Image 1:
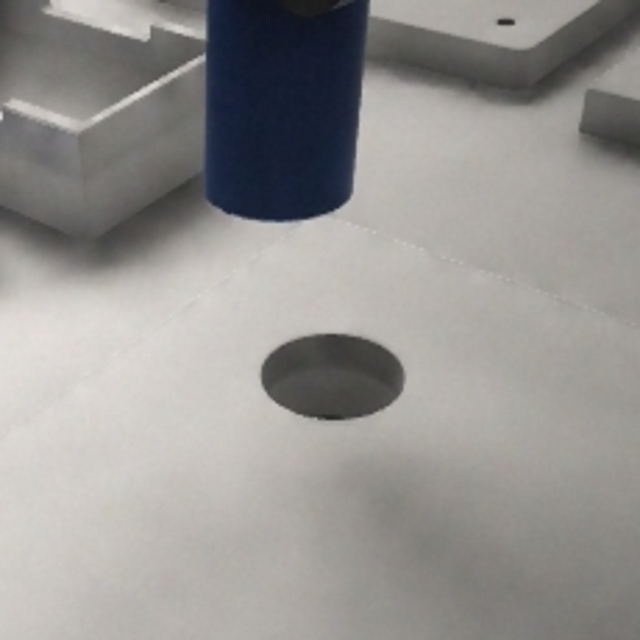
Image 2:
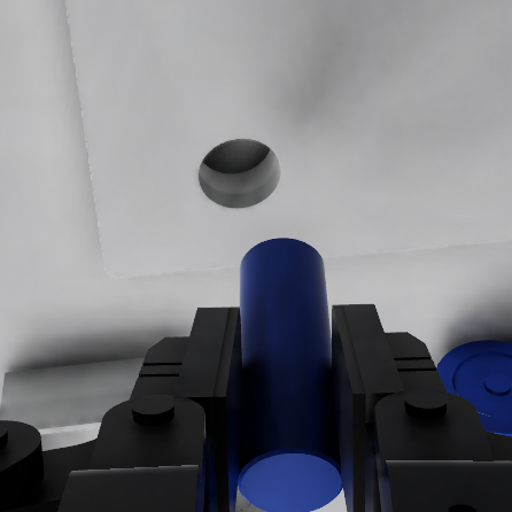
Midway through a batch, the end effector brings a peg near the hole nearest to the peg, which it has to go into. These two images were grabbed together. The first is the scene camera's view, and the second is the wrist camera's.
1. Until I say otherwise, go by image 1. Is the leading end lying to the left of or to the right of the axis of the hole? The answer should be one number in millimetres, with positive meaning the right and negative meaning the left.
-7.0

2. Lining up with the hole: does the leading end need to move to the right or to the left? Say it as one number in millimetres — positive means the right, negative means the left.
7.0

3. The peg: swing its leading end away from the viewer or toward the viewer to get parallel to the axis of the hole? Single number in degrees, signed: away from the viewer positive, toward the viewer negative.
7

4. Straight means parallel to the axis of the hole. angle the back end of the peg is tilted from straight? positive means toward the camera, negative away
-7°

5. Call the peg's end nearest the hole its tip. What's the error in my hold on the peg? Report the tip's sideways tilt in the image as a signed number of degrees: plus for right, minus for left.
-2°

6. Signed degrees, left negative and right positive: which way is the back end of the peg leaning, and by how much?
+2°
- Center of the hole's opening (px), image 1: (332, 374)
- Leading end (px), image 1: (277, 193)
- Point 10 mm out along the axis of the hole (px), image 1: (335, 308)
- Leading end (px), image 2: (282, 268)
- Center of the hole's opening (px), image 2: (240, 174)
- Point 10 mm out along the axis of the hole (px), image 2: (245, 201)
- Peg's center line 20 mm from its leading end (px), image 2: (285, 344)
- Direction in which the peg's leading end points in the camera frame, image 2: [-0.04, -0.61, 0.79]
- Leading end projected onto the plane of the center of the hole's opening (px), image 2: (264, 192)
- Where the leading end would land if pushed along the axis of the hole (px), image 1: (273, 379)

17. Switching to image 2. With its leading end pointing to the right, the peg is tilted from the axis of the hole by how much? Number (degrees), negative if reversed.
7
